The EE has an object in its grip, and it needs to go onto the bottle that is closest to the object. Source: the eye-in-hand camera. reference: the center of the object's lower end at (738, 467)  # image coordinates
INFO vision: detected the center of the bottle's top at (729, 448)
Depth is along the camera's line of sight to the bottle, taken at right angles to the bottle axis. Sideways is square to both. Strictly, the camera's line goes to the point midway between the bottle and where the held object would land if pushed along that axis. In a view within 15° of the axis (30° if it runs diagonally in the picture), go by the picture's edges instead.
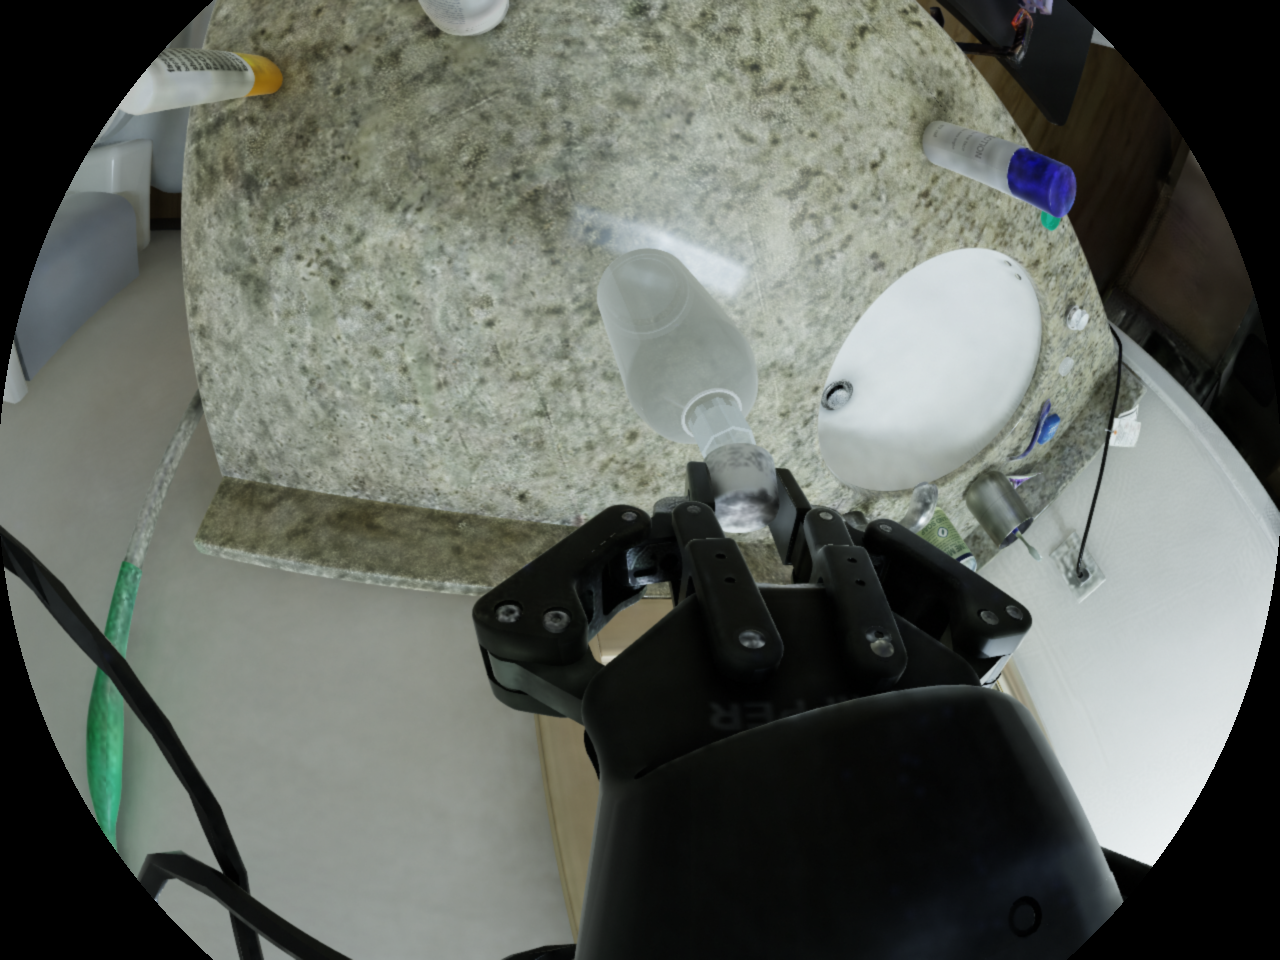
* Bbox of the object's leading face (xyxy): [701, 443, 774, 488]
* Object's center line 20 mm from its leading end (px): (741, 510)
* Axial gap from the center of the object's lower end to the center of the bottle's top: 8.1 mm
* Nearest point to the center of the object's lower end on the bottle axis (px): (736, 462)
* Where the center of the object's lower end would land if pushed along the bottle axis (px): (730, 453)

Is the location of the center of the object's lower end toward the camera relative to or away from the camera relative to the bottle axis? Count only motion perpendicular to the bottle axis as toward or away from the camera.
Away

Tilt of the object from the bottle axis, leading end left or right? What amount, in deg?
Right, 17°
